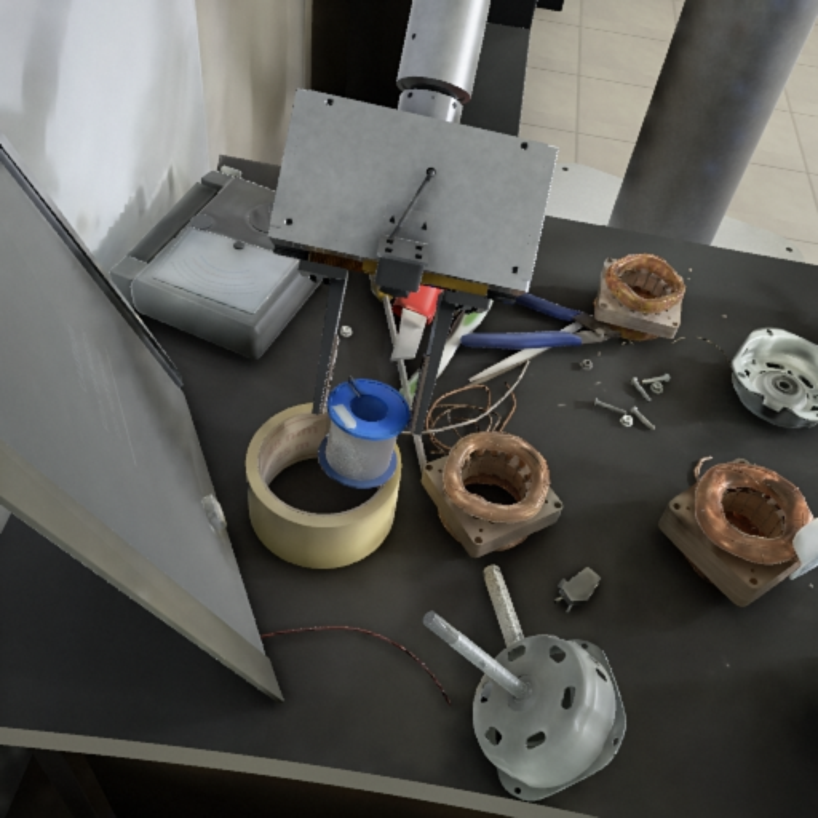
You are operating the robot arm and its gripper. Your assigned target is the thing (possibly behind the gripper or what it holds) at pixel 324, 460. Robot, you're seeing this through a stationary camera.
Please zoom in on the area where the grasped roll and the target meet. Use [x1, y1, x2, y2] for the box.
[200, 310, 530, 640]
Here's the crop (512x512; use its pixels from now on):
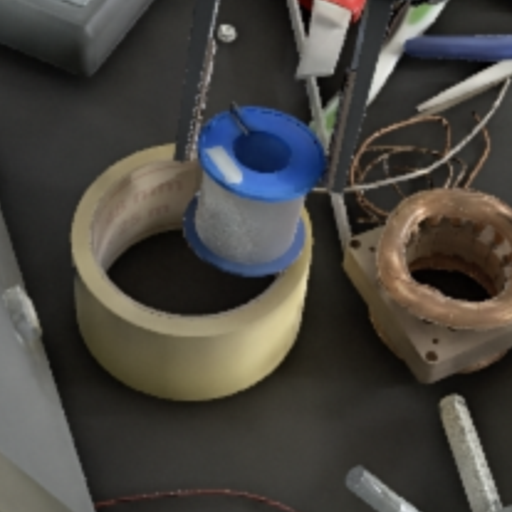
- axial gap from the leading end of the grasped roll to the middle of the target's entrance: 8 mm
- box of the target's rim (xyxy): [93, 158, 291, 316]
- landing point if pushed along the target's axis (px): (243, 241)
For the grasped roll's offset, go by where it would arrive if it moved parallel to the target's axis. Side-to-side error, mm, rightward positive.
20 mm
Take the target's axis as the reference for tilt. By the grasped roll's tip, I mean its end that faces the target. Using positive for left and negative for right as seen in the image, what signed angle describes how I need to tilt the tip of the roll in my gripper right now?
-5°
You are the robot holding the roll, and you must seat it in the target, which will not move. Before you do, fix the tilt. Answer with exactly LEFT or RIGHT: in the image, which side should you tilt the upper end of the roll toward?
LEFT
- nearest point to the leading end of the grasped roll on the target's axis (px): (193, 222)
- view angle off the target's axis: 37 degrees
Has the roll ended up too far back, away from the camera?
No
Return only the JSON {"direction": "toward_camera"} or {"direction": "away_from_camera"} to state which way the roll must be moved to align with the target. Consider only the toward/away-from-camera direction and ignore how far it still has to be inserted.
{"direction": "away_from_camera"}
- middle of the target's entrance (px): (193, 233)
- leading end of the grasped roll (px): (244, 229)
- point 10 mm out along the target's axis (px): (193, 218)
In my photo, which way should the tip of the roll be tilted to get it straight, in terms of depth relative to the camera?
Away from the camera
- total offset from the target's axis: 20 mm
